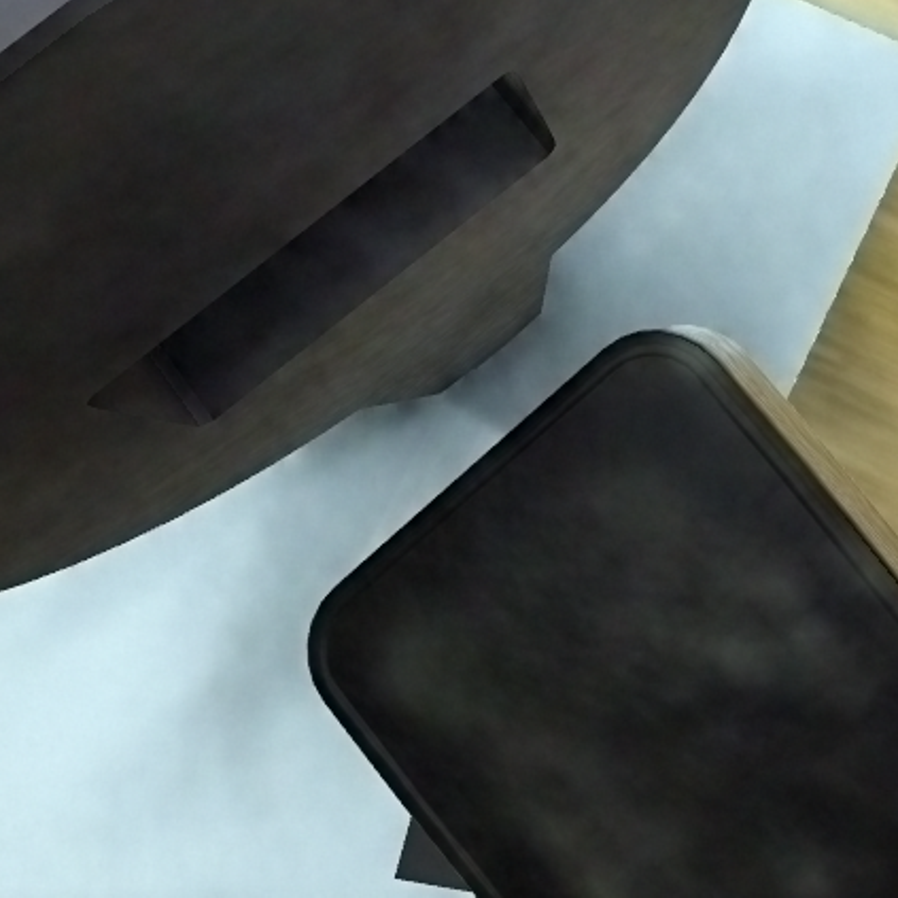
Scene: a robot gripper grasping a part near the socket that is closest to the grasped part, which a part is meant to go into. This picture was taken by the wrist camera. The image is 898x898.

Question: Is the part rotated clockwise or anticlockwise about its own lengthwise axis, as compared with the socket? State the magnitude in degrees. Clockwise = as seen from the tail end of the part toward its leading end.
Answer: anticlockwise, 10°

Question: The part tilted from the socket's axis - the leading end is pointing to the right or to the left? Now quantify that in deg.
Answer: left, 1°

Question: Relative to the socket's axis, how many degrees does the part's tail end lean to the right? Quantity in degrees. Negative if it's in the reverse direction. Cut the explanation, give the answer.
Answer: +1

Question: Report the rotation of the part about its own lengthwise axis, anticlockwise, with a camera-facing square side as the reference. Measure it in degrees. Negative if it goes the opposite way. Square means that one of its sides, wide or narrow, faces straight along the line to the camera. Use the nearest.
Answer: +16

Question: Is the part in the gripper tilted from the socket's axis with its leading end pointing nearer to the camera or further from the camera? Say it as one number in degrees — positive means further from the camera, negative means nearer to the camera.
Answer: 0

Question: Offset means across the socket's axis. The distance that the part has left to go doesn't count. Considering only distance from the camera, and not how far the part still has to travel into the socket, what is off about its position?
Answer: It is too far from the camera

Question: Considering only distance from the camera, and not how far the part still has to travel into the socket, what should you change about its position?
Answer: Move it closer to the camera

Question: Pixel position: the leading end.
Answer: (498, 450)

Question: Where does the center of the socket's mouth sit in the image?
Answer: (347, 262)

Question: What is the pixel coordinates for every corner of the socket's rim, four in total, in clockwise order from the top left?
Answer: (72, 411), (521, 60), (557, 149), (205, 427)

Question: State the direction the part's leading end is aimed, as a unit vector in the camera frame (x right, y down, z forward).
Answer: [-0.64, -0.75, 0.16]

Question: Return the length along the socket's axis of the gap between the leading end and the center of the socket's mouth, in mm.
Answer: 27 mm

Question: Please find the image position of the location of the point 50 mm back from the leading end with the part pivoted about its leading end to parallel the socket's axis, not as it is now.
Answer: (798, 838)

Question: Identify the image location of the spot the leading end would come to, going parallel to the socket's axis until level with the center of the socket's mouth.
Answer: (354, 263)

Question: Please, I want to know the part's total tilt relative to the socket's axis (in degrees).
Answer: 1°
